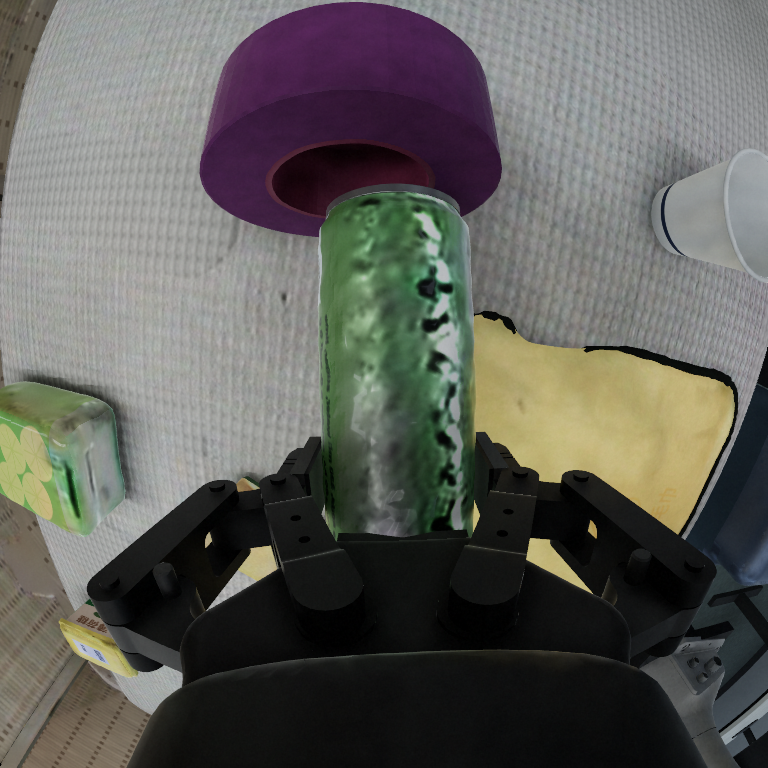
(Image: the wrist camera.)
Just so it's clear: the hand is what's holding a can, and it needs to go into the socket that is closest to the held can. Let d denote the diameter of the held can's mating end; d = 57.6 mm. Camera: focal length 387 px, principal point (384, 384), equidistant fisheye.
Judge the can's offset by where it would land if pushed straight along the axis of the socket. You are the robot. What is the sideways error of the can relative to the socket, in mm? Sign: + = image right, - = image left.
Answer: +17 mm
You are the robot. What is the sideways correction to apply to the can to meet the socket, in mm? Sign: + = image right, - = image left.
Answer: -17 mm
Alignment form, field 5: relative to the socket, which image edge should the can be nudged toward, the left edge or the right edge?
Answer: Left edge
